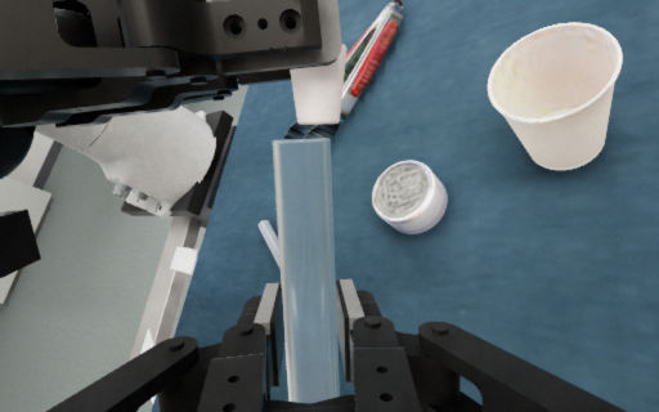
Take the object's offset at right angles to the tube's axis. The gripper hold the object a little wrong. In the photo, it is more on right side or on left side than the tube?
Right side
